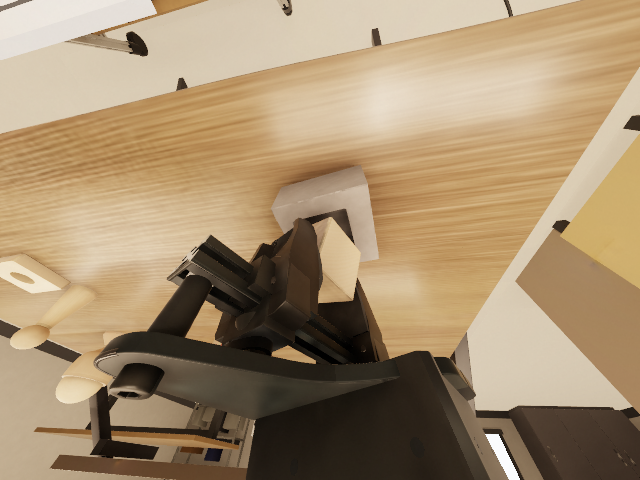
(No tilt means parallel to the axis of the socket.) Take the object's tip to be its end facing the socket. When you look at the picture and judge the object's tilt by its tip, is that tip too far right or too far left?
The tip is too far right.
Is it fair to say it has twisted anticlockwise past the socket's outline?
Yes
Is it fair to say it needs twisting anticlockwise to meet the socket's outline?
No
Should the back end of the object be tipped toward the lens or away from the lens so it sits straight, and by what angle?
Toward the lens, 10°
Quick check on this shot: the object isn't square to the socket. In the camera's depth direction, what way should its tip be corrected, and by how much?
Away from the camera, 10°
